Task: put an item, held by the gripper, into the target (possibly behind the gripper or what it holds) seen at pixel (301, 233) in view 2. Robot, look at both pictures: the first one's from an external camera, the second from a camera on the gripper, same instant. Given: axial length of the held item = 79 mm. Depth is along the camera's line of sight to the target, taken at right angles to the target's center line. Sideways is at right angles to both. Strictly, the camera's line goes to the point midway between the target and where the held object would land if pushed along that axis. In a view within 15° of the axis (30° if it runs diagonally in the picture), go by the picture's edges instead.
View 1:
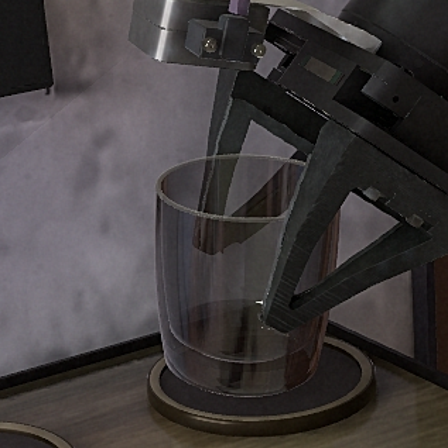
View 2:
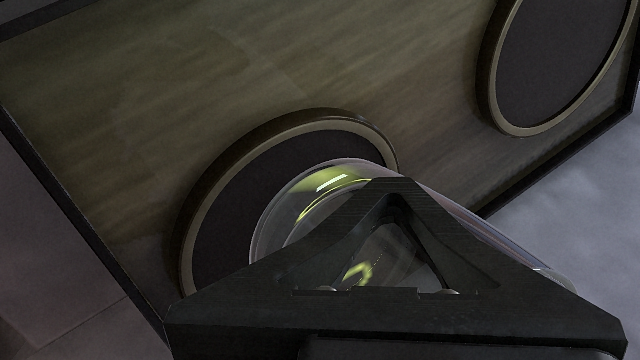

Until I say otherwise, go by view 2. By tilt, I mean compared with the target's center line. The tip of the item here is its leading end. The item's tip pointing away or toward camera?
away
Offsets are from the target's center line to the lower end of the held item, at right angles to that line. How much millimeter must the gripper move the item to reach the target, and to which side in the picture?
6.4 mm to the left
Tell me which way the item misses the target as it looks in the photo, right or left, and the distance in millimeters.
Right, 6.4 millimeters
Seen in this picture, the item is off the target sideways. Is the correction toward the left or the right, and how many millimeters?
Toward the left, 6.4 mm
